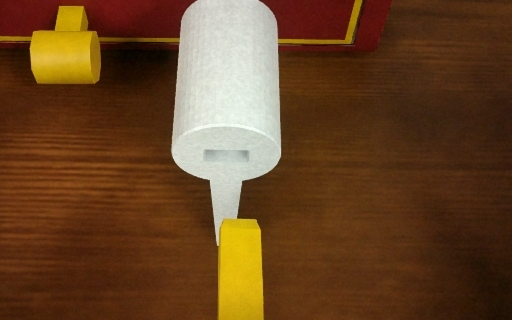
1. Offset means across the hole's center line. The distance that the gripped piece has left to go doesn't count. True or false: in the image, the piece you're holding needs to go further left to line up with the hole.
True
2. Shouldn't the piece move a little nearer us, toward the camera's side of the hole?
No
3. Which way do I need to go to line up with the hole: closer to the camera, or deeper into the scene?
Deeper into the scene.
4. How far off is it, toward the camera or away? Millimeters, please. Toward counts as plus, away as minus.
+7.3 mm
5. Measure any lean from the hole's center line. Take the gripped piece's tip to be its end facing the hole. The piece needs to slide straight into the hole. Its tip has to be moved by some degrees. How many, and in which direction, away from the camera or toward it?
10 degrees, toward the camera.
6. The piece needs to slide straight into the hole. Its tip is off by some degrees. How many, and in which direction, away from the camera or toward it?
10 degrees, away from the camera.
